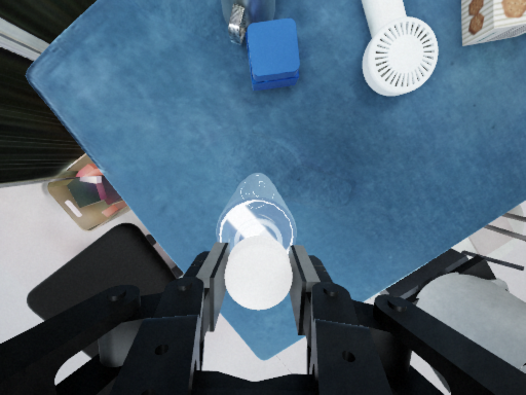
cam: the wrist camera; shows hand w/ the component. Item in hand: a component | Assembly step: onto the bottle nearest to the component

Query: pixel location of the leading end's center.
(258, 265)

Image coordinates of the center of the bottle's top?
(258, 243)

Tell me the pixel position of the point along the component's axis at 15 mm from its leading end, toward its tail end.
(258, 278)

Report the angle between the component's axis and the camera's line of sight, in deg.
22 degrees

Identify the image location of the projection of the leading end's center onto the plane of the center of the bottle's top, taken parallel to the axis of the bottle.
(258, 243)

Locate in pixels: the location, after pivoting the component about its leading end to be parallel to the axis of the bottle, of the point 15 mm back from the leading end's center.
(258, 281)

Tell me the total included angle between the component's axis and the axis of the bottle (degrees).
5 degrees
